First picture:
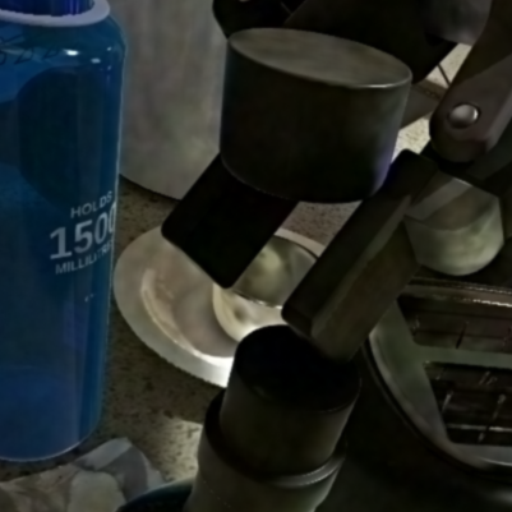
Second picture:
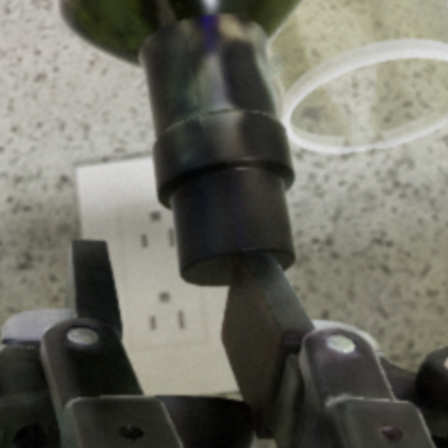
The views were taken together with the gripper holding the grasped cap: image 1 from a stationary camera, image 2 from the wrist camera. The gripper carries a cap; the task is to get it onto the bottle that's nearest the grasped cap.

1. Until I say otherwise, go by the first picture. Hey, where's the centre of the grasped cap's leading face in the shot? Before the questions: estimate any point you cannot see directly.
(302, 168)
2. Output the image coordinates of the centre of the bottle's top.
(299, 365)
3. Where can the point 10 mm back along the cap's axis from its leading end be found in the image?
(312, 111)
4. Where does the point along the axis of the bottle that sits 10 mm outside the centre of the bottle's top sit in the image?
(313, 324)
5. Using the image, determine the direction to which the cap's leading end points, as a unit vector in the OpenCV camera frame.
[-0.16, 0.75, 0.64]
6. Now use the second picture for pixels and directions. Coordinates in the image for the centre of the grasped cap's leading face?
(172, 406)
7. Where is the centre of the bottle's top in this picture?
(238, 269)
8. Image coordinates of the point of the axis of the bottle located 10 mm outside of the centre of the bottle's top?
(244, 316)
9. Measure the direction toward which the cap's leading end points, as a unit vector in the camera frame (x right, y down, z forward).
[0.06, -0.91, 0.40]
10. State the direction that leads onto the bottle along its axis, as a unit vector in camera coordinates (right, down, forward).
[-0.05, -0.90, 0.43]
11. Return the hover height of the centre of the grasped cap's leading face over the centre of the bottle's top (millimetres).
29
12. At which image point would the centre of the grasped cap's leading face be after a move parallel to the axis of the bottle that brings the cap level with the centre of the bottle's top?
(157, 259)
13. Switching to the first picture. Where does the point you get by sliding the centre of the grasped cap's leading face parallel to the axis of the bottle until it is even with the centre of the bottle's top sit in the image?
(267, 295)
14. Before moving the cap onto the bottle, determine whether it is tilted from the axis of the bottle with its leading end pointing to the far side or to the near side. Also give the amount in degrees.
2° to the near side
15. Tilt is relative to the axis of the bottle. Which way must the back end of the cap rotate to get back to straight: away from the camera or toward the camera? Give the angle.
Toward the camera, 2°
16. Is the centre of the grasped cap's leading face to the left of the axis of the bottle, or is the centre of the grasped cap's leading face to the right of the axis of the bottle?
left
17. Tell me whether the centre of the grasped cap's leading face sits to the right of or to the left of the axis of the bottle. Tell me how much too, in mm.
10 mm left
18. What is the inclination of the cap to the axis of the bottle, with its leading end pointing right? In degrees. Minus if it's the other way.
6
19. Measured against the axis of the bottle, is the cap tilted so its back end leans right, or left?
left
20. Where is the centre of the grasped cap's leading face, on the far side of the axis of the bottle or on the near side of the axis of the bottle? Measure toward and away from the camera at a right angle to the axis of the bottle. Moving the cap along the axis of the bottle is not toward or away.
far side
